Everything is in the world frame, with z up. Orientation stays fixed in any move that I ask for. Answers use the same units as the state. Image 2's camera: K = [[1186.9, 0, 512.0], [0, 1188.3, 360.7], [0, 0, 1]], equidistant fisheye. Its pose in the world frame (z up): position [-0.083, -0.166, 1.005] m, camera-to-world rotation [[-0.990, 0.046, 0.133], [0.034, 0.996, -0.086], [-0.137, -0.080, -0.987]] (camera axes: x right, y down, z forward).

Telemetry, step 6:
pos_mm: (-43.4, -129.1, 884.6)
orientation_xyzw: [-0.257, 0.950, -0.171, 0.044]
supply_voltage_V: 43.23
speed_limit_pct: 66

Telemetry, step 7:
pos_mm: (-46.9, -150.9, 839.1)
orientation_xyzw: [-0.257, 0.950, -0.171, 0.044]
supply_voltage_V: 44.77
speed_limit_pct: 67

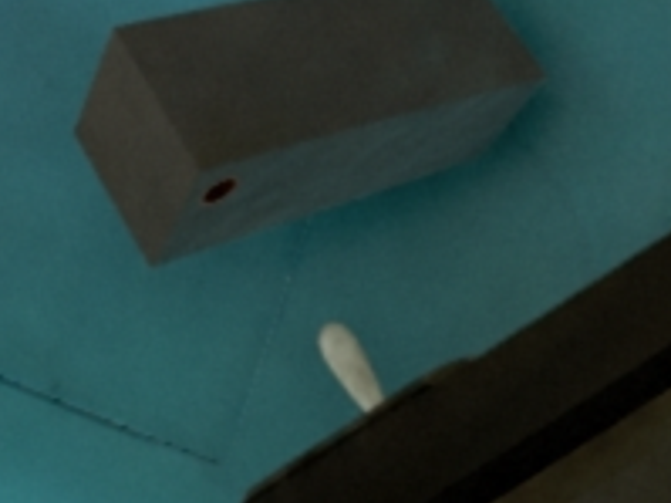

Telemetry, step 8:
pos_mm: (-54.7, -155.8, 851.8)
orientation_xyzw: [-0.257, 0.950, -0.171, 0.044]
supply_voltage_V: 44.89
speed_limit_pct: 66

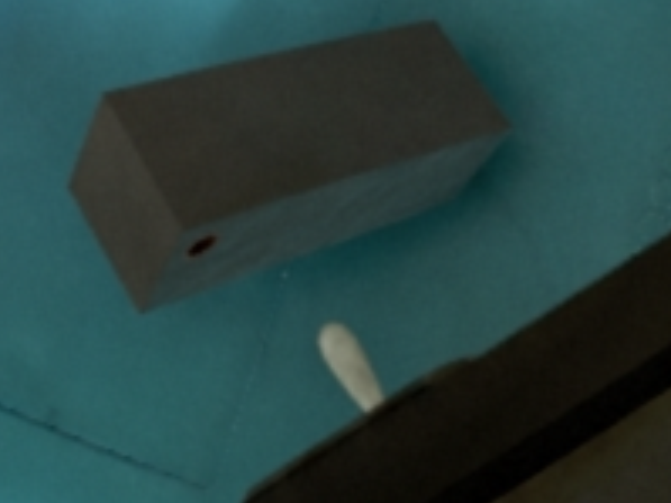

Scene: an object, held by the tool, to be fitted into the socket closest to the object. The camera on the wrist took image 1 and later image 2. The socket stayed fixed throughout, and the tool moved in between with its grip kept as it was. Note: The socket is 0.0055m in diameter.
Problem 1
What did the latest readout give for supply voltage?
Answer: 44.89 V
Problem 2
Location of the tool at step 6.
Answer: (-43.4, -129.1, 884.6)
